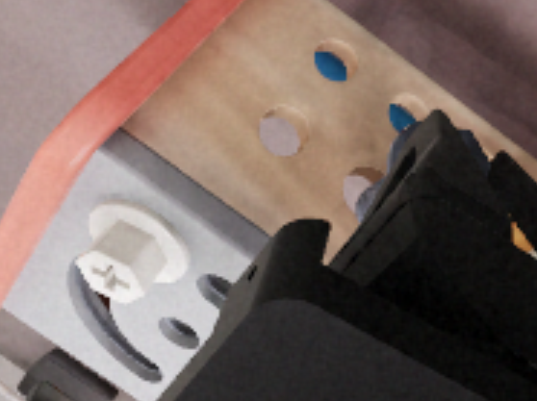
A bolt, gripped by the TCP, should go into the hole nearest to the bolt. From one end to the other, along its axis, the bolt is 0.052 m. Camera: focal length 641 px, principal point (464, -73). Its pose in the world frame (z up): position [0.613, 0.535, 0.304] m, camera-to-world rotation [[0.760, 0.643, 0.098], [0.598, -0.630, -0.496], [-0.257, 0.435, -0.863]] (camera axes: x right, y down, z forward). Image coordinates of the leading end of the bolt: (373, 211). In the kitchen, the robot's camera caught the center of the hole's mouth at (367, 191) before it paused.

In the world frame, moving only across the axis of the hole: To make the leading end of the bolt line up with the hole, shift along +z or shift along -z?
-z

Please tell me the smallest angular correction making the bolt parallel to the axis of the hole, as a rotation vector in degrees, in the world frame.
[0, 0, 2]

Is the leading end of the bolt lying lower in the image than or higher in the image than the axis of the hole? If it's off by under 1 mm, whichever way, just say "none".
lower

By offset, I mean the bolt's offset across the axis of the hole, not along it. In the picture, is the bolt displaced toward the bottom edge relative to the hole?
Yes

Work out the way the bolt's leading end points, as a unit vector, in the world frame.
[0.00, -0.99, -0.17]

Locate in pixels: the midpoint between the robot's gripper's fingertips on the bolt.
(458, 146)

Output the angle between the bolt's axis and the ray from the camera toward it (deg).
30

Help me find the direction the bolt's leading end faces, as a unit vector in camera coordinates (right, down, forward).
[-0.54, 0.55, 0.63]

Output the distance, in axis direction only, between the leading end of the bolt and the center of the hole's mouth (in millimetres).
0.6
